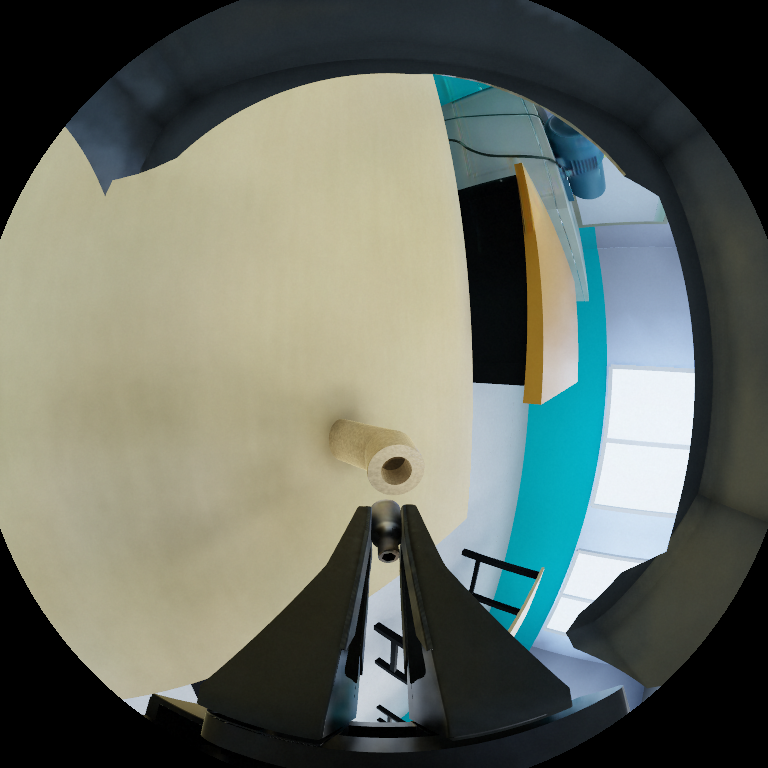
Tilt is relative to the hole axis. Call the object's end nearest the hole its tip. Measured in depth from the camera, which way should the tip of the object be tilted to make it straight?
Away from the camera
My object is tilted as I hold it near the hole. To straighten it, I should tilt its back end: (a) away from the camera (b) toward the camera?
b
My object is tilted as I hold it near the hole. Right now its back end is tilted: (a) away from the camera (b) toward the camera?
a
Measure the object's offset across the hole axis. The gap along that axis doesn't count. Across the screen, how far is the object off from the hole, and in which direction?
9 mm to the left
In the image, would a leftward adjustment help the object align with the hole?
No
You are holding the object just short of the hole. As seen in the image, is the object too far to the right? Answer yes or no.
No
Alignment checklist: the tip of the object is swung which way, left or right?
right
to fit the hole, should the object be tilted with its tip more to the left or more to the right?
left
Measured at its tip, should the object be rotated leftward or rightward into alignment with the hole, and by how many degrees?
Leftward, 5.4°
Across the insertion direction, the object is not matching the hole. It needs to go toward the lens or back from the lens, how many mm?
Toward the lens, 8 mm.
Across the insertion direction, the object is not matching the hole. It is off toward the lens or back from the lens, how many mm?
Back from the lens, 8 mm.
